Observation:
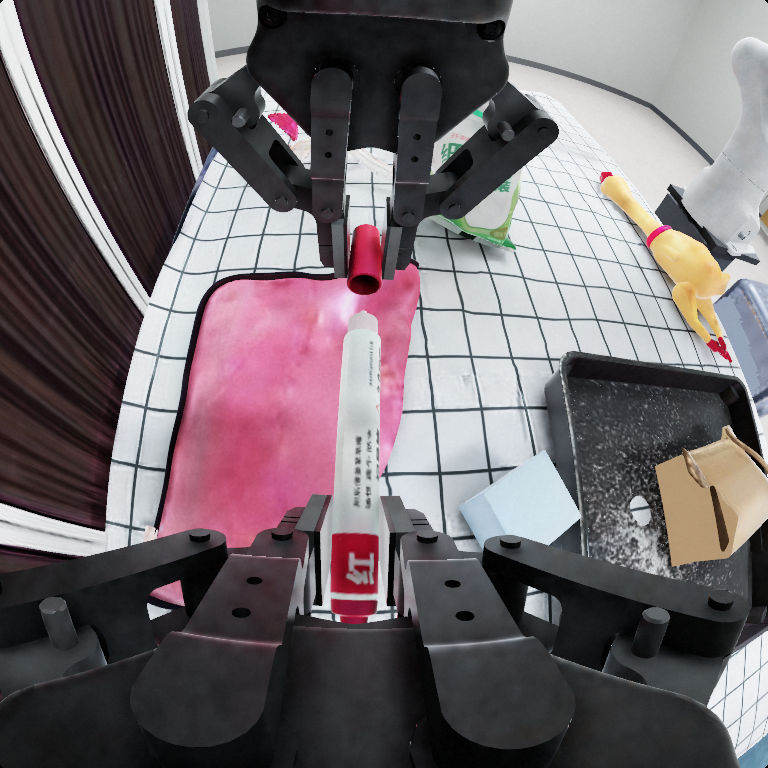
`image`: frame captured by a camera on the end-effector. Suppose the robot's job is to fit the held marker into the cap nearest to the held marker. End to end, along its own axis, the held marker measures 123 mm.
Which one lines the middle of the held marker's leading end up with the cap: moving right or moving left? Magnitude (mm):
0 mm

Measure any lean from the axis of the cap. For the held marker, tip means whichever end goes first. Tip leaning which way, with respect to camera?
Away from the camera.

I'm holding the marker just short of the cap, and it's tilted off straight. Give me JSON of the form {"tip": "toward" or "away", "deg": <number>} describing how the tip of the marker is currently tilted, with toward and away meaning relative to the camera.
{"tip": "away", "deg": 4}
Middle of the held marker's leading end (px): (363, 311)
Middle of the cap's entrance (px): (364, 284)
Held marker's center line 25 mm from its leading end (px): (361, 359)
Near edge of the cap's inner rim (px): (364, 274)
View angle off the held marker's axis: 49°
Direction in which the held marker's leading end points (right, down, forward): [0.00, -0.87, 0.50]
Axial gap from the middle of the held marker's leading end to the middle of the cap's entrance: 17 mm
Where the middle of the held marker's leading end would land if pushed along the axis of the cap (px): (364, 282)
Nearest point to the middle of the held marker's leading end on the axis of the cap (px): (363, 313)
